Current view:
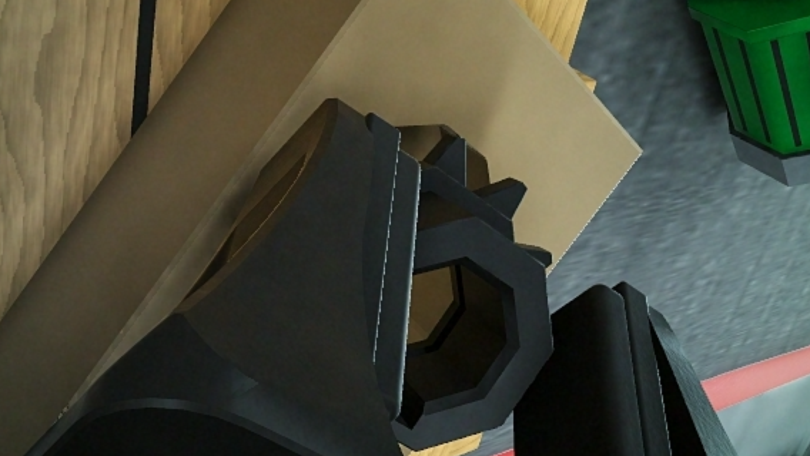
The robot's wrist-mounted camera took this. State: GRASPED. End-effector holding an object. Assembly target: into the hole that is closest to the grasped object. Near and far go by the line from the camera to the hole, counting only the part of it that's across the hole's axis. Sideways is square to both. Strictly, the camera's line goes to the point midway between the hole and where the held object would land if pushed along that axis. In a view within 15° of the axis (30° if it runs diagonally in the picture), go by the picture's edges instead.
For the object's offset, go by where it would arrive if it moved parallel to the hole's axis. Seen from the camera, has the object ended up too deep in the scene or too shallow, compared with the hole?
Too shallow
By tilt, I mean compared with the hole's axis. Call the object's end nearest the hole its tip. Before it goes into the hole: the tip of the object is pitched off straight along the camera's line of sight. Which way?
Away from the lens
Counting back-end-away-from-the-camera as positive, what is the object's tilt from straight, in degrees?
-27.5 degrees
